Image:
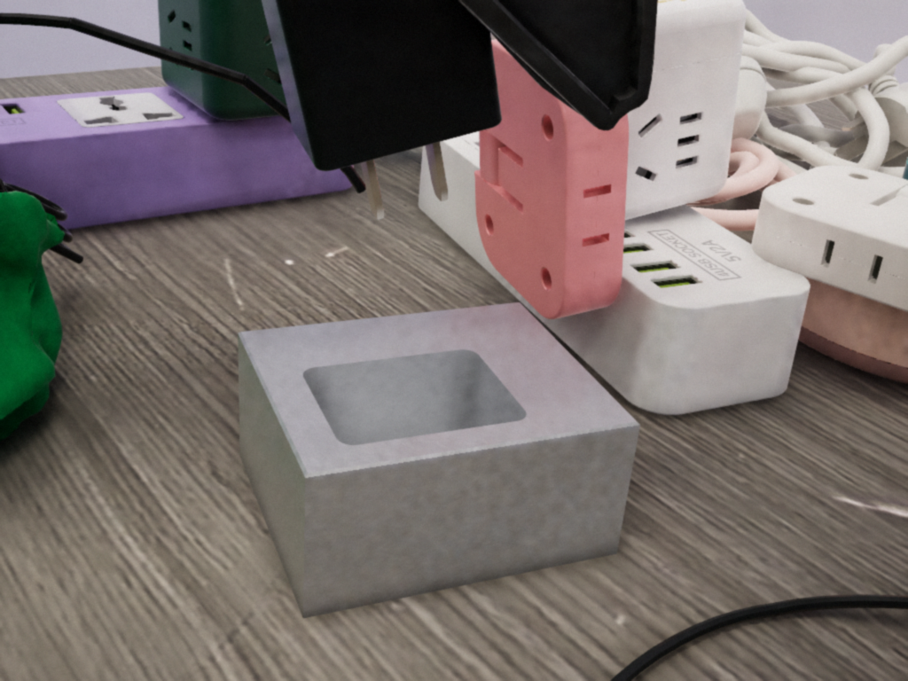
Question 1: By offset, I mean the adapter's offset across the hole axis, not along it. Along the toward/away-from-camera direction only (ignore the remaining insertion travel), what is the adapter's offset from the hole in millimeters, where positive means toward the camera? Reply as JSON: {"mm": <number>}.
{"mm": -9}
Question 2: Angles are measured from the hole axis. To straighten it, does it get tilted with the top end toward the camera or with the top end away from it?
Top away
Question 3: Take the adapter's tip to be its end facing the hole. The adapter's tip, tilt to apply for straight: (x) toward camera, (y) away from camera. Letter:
x
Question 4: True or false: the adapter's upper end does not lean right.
true
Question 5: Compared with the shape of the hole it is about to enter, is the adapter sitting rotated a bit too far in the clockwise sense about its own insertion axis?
Yes
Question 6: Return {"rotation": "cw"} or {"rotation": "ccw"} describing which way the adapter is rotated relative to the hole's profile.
{"rotation": "cw"}
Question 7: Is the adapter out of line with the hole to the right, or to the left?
left
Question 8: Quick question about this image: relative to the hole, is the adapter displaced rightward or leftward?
It's displaced leftward.
